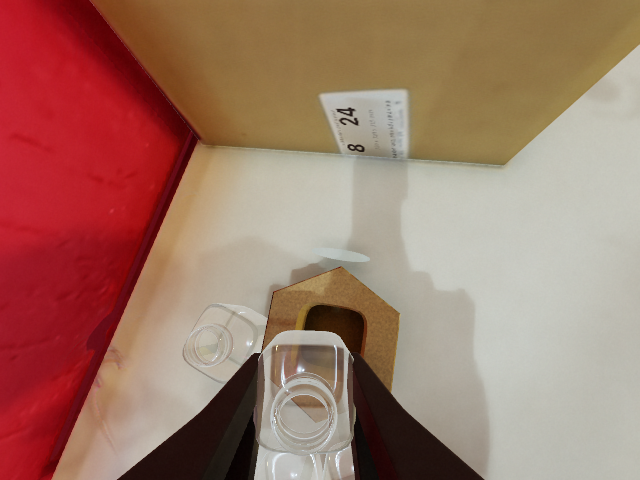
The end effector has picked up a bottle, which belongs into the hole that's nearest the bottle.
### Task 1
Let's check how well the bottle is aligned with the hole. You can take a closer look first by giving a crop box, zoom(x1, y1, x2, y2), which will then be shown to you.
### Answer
zoom(160, 230, 410, 480)
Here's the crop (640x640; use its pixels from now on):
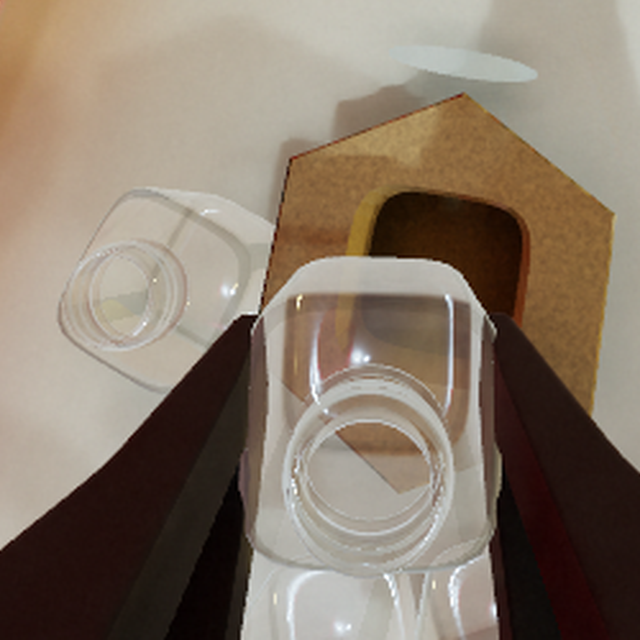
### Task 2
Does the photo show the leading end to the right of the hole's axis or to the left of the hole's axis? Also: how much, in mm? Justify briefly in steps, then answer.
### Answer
Leading end at [377, 350], hole at [433, 284]
Gap along the axis ≈ 4.6 mm
Pushed straight in, it lands at [380, 346]
Its miss has a component of 52.3 px to the left
Scale that way ≈ 6.12 px/mm
Offset = 52.3 / 6.12 = 8.5 mm
=> 8.5 mm left
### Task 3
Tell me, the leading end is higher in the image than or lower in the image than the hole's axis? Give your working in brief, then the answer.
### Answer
Leading end at [377, 350], hole at [433, 284]
Gap along the axis ≈ 4.6 mm
Pushed straight in, it lands at [380, 346]
Its miss has a component of 63.0 px toward the bottom of the picture
Scale that way ≈ 6.45 px/mm
Offset = 63.0 / 6.45 = 9.8 mm
=> Lower
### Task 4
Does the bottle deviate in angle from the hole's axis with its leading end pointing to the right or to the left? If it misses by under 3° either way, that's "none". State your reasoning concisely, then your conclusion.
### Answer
Leading end at [377, 350]
50 mm back along its center line: [369, 458]
If it were straight, that would be at [317, 421]
The difference has a component of 51.9 px to the right
At about 9.93 px/mm, that's 51.9 / 9.93 = 5.2 mm
Its tail end leans asin(5.2 / 50) = 6° that way, so its leading end points to the left
=> Left
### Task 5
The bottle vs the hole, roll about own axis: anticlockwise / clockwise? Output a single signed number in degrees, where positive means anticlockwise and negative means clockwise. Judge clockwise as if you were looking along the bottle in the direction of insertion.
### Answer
8
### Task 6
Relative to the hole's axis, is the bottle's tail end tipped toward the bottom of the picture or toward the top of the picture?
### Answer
Down
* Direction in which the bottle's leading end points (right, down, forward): [-0.02, 0.16, 0.99]
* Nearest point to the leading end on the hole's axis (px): [431, 286]
